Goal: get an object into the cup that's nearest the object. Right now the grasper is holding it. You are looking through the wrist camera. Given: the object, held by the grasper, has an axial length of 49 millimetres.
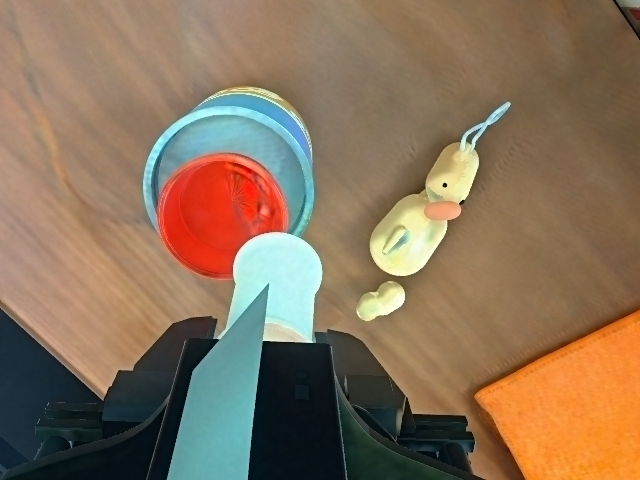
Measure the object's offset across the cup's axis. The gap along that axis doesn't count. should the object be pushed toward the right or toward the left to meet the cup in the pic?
toward the left
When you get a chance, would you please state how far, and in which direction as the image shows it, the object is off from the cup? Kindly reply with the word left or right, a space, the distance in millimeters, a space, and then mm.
right 22.9 mm
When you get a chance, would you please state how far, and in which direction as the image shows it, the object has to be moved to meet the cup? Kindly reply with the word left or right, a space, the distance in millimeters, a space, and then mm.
left 22.9 mm
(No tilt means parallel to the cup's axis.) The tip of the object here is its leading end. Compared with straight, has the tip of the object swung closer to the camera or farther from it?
closer
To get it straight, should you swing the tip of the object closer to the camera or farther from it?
farther
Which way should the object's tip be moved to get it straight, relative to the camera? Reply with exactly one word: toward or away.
away
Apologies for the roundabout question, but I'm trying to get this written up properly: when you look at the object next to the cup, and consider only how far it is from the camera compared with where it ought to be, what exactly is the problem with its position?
It's too far from the camera
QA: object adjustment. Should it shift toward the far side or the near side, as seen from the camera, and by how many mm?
Near side, 3.5 mm
